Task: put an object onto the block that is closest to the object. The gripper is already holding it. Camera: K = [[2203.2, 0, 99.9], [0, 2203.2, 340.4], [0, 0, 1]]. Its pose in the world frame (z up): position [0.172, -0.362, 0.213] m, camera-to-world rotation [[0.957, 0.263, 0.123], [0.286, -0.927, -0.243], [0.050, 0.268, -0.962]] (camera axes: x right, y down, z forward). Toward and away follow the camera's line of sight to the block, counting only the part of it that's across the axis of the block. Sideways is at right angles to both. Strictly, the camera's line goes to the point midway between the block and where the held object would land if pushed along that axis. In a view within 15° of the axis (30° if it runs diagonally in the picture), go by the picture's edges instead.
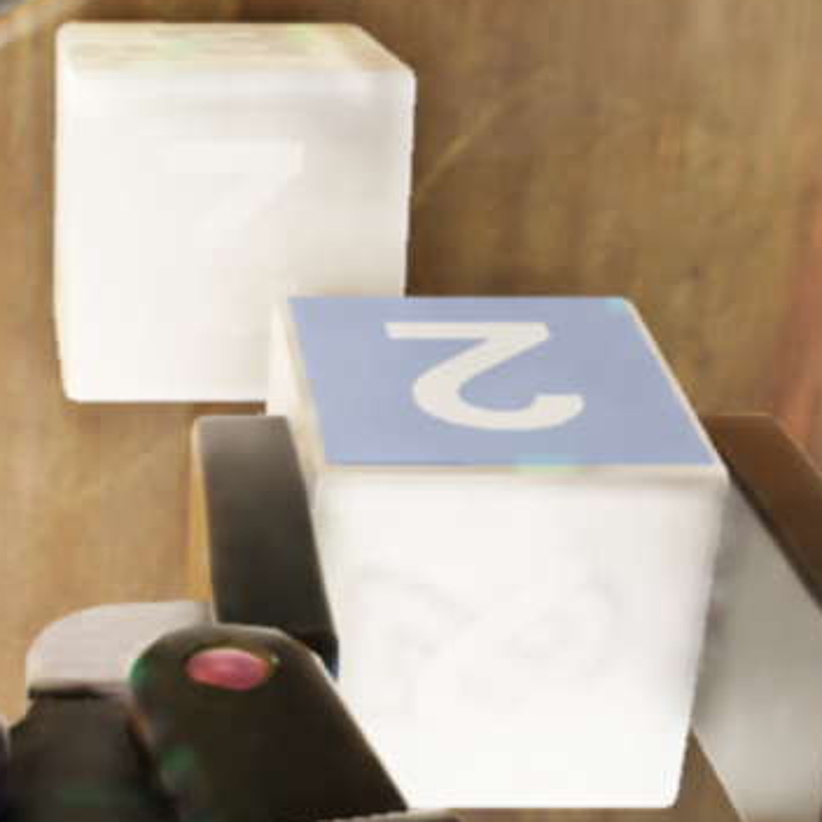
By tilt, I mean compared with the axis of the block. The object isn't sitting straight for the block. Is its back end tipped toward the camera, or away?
Away
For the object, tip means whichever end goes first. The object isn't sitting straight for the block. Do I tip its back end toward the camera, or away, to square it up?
Toward
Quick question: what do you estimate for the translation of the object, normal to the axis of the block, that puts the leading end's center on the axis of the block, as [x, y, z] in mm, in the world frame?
[-20.2, 11.2, 0.0]
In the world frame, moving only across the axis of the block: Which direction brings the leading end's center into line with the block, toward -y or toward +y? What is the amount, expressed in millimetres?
11.2 mm +y
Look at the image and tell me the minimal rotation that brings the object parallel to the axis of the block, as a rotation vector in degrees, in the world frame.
[-11, -2, 0]
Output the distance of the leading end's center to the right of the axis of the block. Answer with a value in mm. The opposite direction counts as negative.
5.8
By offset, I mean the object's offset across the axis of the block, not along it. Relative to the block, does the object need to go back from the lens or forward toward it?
Forward toward the lens, 22.4 mm.
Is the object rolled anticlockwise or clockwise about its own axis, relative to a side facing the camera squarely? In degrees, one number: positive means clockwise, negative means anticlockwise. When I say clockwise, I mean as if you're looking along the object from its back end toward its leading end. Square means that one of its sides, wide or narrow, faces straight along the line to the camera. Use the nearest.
21
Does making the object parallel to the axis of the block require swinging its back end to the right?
yes
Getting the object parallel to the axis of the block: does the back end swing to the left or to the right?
right
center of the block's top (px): (237, 239)
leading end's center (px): (437, 451)
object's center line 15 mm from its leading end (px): (468, 544)
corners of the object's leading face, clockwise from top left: (271, 290), (633, 291), (591, 599), (253, 600)
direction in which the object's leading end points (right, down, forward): [-0.03, -0.44, 0.90]
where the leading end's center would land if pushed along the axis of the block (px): (417, 419)
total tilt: 11°
